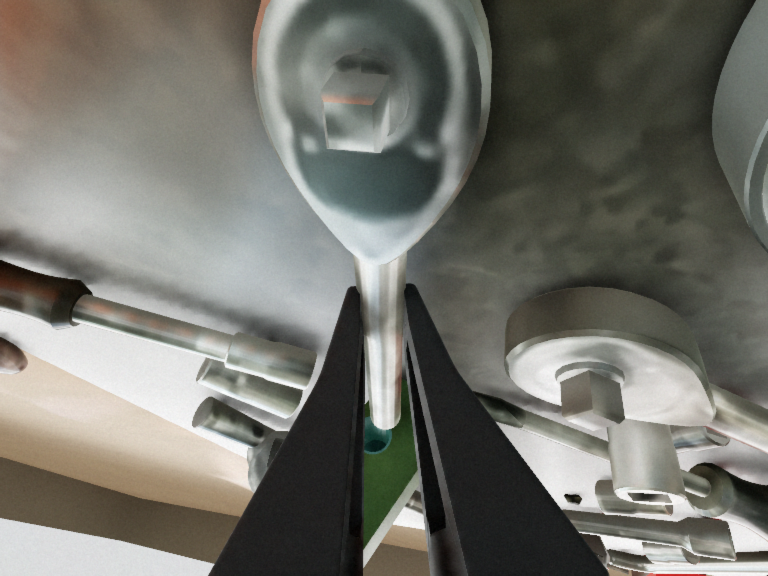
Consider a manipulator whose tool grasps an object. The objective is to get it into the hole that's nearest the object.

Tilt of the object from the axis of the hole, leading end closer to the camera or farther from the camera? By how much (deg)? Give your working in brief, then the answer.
If it were straight, the object would be seen about 19° from end-on
It's seen about 25° from end-on
Its rear end leans 25 - 19 = 6° farther from the camera, so its leading end points closer to the camera
Answer: closer, 6 degrees

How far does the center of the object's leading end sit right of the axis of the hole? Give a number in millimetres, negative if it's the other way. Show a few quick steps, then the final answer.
Leading end at [385, 416], hole at [373, 434]
Gap along the axis ≈ 8.5 mm
Pushed straight in, it lands at [385, 423]
Its miss has a component of 13.7 px right
Scale that way ≈ 2.3 px/mm
Offset = 13.7 / 2.3 = 6.0 mm
Answer: 6.0

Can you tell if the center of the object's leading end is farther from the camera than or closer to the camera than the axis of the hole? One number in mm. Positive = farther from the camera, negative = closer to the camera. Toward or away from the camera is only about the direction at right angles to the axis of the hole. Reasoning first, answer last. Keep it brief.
Leading end at [385, 416], hole at [373, 434]
Gap along the axis ≈ 8.5 mm
Pushed straight in, it lands at [385, 423]
Its miss has a component of 10.2 px farther from the camera
Scale that way ≈ 2.32 px/mm
Offset = 10.2 / 2.32 = 4.4 mm
Answer: 4.4

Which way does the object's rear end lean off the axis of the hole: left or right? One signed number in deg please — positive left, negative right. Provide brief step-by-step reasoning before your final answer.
Leading end at [385, 416]
50 mm back along its center line: [383, 349]
If it were straight, that would be at [383, 364]
The difference has a component of 1.8 px right
At about 3.06 px/mm, that's 1.8 / 3.06 = 0.6 mm
Its rear end leans asin(0.6 / 50) = 1° that way, so its leading end points left
Answer: -1
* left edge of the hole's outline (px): [356, 436]
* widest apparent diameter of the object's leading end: 30 px
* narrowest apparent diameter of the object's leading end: 28 px
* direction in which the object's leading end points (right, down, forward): [0.02, 0.67, 0.74]
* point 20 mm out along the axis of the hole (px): [371, 419]
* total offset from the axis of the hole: 7.4 mm
